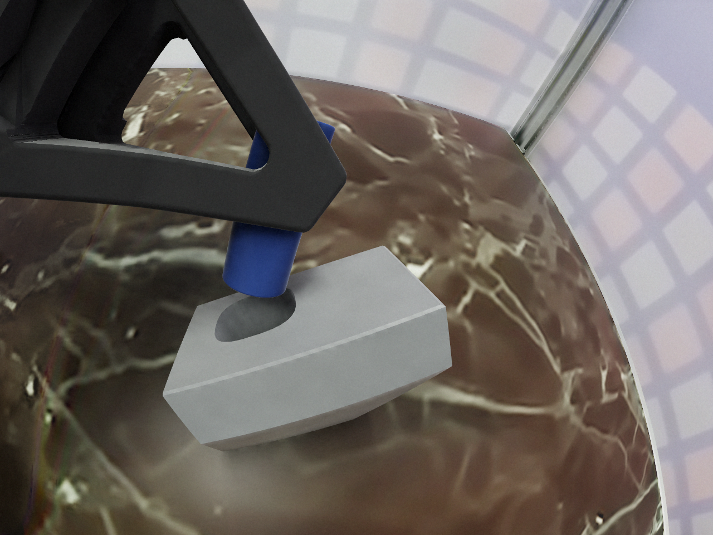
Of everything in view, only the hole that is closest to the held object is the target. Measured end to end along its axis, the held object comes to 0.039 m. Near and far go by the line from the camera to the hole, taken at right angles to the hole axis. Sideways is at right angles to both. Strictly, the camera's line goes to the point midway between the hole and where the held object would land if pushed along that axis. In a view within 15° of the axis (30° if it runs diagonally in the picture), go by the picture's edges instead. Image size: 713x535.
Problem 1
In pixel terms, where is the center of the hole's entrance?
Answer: (254, 312)
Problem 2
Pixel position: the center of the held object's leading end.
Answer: (254, 282)
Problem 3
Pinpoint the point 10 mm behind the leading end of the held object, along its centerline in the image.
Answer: (262, 243)
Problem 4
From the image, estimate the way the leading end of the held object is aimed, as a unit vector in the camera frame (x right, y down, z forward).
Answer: [-0.31, 0.91, 0.29]
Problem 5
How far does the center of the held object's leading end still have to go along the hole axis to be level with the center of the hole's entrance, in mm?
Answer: 7 mm
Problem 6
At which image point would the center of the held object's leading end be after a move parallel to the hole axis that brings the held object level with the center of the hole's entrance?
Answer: (264, 307)
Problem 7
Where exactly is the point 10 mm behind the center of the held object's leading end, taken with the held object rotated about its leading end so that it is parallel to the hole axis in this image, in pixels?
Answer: (239, 244)
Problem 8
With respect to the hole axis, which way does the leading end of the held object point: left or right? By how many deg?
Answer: Left, 31°
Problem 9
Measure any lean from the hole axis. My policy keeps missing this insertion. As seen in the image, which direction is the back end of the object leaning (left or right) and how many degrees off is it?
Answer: Right, 31 degrees
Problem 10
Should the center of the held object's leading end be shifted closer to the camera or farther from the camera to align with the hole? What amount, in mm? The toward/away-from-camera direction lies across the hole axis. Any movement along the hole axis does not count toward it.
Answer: Closer, 1 mm
